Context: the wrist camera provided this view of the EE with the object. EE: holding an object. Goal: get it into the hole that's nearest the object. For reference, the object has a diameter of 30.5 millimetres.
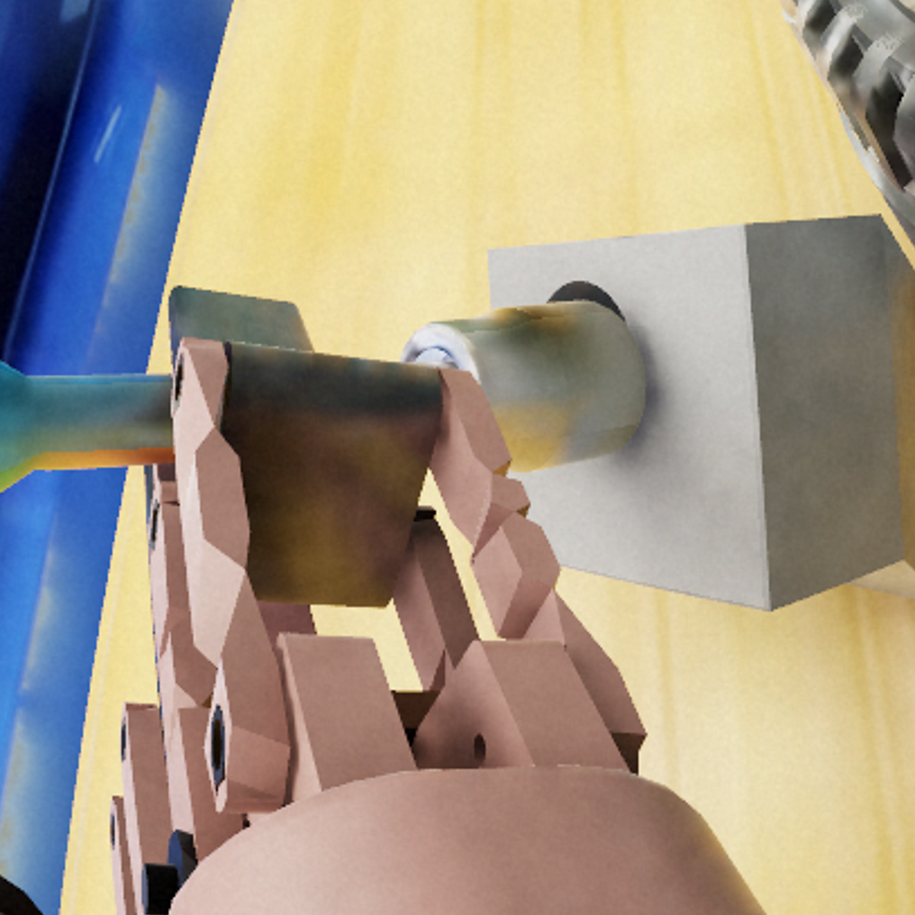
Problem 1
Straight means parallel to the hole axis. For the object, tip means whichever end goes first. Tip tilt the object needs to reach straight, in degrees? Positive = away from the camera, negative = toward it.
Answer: -4°

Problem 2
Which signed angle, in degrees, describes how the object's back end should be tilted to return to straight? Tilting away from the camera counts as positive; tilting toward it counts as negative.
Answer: +4°

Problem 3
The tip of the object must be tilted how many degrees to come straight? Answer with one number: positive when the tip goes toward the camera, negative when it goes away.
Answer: +4°

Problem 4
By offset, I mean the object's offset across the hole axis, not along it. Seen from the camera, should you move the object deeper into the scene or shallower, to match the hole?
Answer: Deeper

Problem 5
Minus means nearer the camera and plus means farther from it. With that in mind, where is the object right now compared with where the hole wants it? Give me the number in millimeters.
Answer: -6.3 mm

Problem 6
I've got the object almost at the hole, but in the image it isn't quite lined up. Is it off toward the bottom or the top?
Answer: bottom

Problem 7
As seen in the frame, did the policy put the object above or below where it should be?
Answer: Below
